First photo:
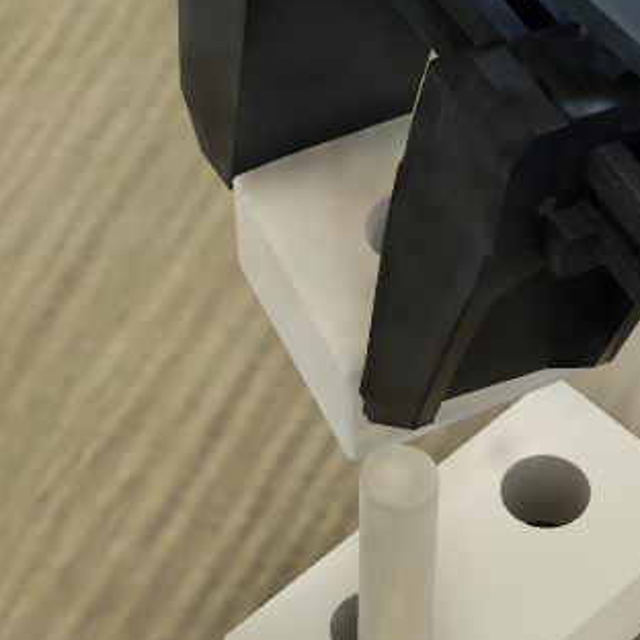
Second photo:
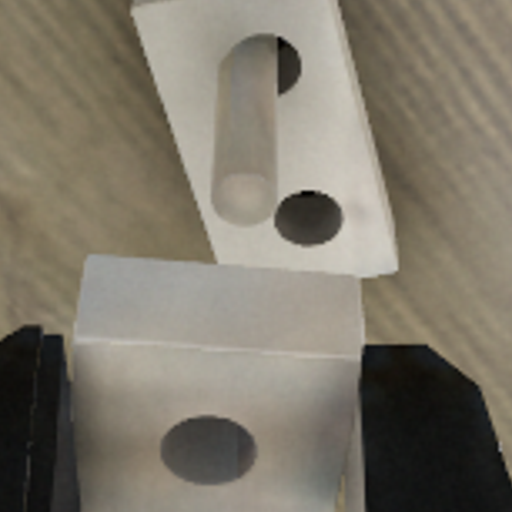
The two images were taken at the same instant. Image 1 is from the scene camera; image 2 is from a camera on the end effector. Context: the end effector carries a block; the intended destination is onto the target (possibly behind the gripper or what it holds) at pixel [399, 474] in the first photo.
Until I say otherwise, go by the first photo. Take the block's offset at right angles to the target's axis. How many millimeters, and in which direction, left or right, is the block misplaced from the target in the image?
1.4 mm, right
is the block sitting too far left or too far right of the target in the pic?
too far right
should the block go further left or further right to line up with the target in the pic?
further left
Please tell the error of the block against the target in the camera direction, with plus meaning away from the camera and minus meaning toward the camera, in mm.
-2.8 mm
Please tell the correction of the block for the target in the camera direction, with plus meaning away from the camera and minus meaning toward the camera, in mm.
+2.8 mm
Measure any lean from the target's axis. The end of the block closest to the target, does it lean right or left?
It leans right.
